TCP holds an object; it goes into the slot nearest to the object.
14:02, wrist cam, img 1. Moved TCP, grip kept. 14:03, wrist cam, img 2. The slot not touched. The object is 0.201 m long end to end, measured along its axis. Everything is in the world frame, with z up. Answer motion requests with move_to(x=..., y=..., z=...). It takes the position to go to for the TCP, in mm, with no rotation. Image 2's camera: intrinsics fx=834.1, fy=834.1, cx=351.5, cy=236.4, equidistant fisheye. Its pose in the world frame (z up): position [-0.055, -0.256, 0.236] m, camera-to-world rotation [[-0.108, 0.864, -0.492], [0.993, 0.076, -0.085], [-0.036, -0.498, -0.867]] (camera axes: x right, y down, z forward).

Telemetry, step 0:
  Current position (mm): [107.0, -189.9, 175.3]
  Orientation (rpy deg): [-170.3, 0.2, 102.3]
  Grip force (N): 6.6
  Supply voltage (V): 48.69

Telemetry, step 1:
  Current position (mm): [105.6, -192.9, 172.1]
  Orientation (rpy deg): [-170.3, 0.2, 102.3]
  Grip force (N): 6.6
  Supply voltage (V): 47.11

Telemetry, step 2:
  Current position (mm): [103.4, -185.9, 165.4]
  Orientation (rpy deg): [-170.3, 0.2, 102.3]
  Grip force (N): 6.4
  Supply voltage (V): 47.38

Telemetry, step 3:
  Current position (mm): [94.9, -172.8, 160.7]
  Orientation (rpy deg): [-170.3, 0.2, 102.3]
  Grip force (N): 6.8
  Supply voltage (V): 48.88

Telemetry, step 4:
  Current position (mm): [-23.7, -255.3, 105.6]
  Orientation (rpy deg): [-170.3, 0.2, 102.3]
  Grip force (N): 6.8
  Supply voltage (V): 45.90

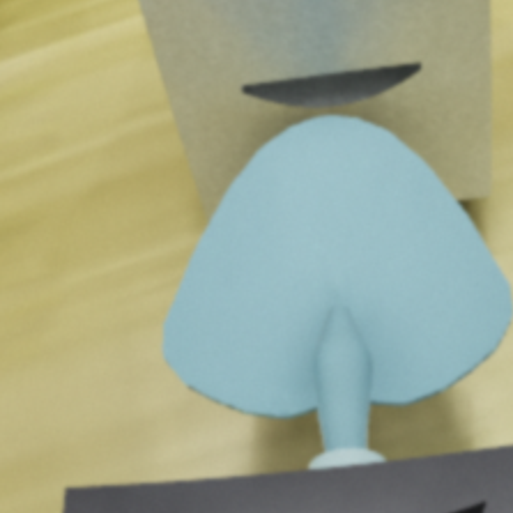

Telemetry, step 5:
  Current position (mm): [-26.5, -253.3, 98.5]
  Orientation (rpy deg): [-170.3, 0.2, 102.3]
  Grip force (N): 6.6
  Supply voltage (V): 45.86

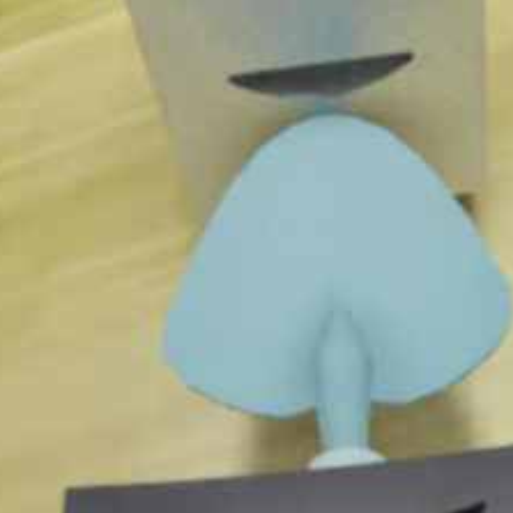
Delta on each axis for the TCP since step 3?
[-121.4, -80.5, -62.2]
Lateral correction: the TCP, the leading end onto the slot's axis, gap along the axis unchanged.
move_to(x=-29.5, y=-253.2, z=110.3)
